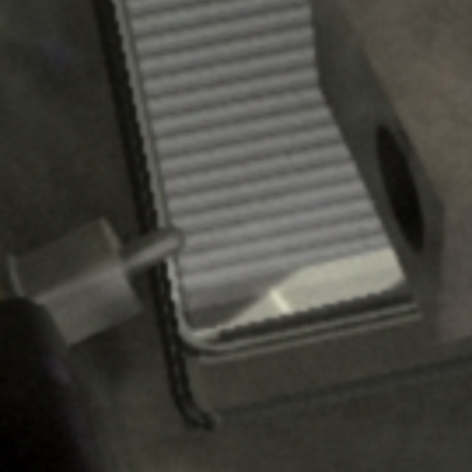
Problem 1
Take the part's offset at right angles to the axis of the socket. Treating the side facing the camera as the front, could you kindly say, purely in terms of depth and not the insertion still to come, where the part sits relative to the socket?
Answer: In front of it

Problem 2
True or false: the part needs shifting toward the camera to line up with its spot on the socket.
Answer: False

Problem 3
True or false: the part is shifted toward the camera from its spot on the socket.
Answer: True

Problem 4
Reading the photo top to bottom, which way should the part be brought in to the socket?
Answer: Toward the bottom

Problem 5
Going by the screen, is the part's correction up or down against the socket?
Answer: The correction is down on the screen.

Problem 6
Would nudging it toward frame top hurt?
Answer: Yes

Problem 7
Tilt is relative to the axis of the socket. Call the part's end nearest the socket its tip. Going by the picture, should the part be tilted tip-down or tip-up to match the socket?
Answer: tip-down

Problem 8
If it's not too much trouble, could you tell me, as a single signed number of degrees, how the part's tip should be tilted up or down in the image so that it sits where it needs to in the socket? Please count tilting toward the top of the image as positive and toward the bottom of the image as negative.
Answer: -9°

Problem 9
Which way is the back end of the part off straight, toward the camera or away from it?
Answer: Away from the camera, by 4°.
